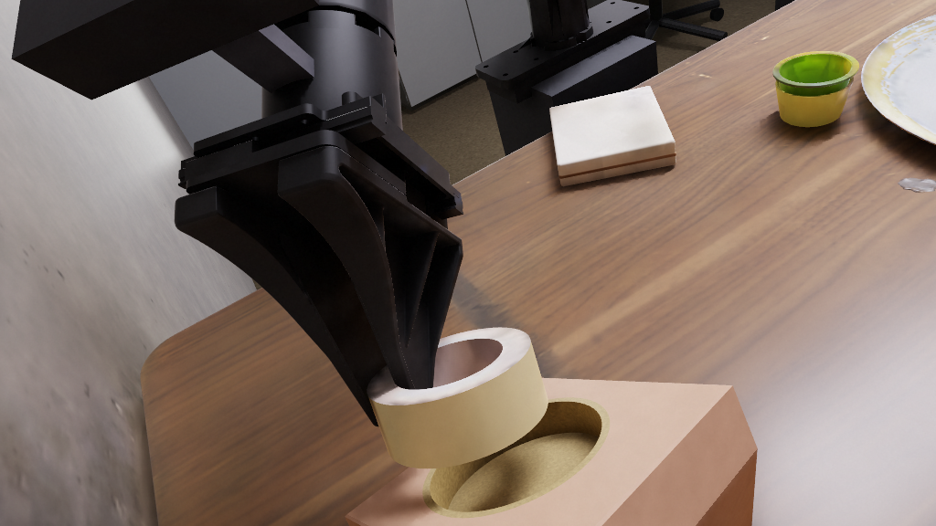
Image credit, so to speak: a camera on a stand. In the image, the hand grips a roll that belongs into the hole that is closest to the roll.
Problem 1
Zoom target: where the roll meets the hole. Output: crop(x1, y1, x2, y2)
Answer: crop(320, 166, 680, 526)
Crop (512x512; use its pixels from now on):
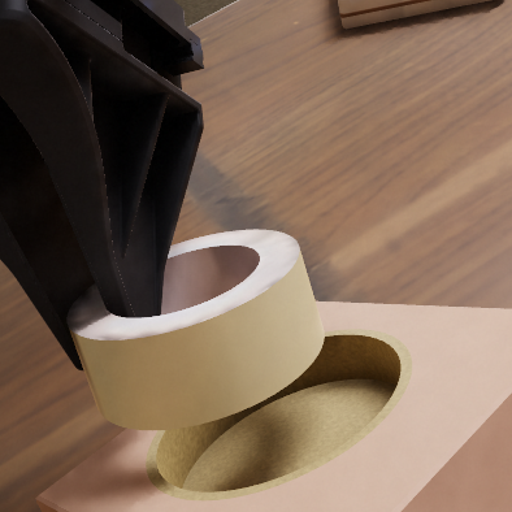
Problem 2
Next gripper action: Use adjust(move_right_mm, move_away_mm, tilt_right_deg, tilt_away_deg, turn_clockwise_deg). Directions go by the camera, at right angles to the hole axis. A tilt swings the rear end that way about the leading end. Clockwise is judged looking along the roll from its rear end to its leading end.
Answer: adjust(12.0, -14.8, -6, 4, 0)
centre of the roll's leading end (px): [209, 360]
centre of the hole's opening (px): [276, 404]
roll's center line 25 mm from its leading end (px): [184, 283]
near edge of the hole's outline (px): [307, 465]
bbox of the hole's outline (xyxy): [156, 335, 400, 491]
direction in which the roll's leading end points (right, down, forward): [0.29, 0.94, 0.19]
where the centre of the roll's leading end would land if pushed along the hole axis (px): [229, 403]
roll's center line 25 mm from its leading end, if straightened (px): [174, 285]
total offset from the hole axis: 19 mm
